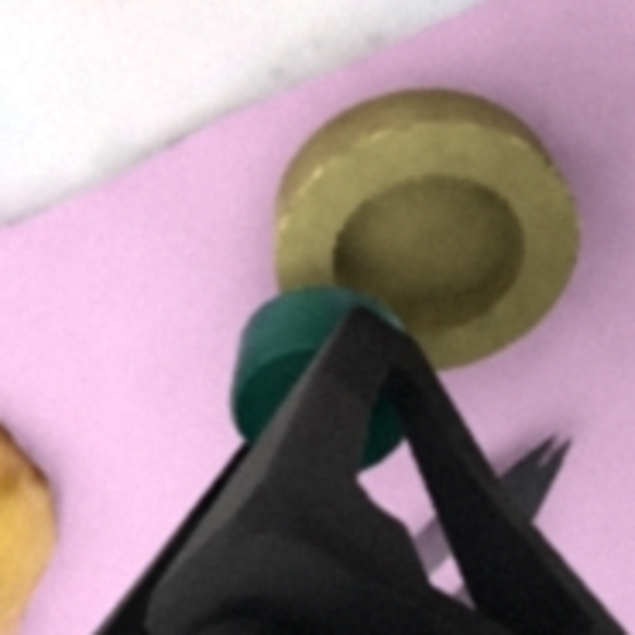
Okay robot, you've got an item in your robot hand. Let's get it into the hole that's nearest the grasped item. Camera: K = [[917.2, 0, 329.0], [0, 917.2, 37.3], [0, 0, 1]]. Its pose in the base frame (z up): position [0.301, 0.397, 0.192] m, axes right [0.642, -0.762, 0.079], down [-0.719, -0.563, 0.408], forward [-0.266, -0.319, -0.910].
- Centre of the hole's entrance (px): (429, 258)
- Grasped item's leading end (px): (324, 356)
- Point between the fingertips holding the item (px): (329, 390)
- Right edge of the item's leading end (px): (411, 346)
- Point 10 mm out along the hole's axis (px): (438, 292)
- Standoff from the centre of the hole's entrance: 5 mm
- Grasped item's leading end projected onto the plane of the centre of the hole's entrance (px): (322, 339)
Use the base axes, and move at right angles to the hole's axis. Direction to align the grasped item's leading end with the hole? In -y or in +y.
-y
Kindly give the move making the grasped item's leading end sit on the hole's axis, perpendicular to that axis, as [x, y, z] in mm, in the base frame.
[27.6, -3.8, 0.0]
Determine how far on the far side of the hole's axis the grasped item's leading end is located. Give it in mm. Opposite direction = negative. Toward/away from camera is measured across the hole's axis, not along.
15
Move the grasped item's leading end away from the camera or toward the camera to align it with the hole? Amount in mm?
Toward, 15 mm
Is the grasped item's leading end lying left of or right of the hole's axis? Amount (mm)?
Left, 24 mm
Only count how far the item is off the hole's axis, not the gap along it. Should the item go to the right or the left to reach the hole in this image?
The right
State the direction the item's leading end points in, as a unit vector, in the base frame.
[0.07, -0.09, -0.99]
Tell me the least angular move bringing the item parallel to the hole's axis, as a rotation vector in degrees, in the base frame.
[5, 4, 0]
